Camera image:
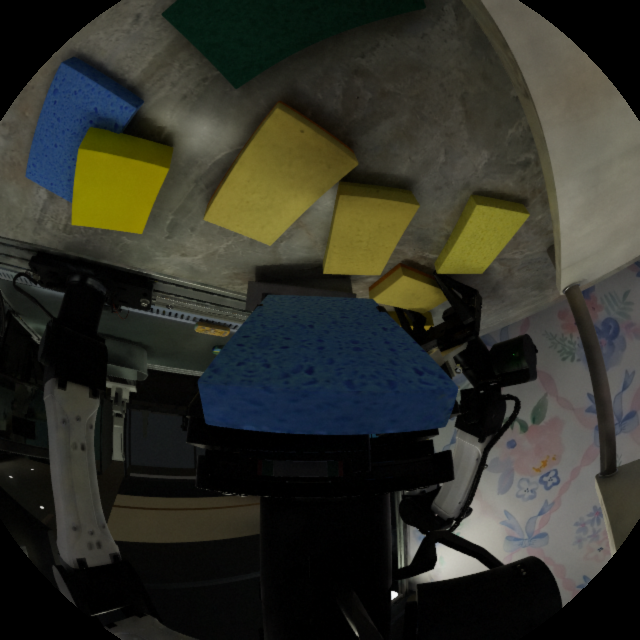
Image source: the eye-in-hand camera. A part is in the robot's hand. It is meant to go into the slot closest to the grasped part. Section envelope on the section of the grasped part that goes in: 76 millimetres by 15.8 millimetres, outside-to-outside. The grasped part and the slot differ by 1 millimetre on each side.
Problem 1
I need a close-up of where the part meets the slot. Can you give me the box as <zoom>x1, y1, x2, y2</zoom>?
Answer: <zoom>190, 210, 420, 440</zoom>
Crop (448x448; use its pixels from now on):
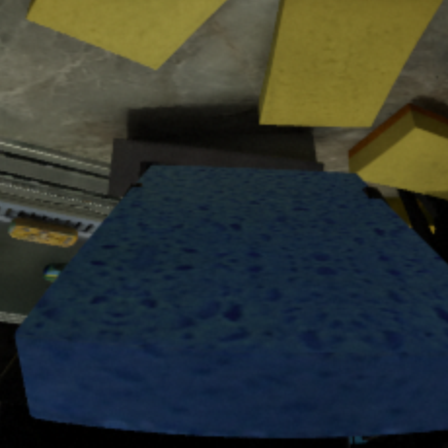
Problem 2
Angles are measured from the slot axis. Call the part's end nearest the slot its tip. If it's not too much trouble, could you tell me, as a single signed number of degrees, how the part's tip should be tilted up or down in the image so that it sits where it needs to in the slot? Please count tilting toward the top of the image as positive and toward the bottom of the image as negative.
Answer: -11°
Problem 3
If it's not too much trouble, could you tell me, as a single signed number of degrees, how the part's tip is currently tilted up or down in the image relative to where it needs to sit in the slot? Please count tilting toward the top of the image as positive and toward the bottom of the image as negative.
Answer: +11°
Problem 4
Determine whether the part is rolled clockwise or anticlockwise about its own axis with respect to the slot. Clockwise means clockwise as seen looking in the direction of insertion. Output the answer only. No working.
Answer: Anticlockwise
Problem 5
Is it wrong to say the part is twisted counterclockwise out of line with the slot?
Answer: No
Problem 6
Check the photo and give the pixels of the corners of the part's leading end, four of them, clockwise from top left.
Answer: (150, 164), (357, 172), (353, 212), (151, 205)
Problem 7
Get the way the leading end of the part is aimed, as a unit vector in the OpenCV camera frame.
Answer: [-0.02, -0.29, 0.96]
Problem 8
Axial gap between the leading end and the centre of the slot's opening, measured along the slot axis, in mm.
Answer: Can't tell exactly from nearly end-on: roughly 90 to 121 mm. A look from the side would settle it.
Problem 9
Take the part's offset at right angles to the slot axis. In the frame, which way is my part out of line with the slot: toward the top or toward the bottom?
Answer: top
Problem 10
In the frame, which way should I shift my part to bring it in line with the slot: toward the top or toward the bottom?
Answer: bottom
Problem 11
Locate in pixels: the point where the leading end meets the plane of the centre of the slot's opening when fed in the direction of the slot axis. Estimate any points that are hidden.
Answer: (252, 178)
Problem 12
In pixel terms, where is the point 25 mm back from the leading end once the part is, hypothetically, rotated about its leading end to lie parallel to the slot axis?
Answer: (254, 192)
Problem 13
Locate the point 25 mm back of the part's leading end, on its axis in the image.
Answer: (256, 207)
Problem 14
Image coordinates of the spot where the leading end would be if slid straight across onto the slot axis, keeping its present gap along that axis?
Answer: (178, 196)
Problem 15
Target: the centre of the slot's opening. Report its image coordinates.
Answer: (204, 183)
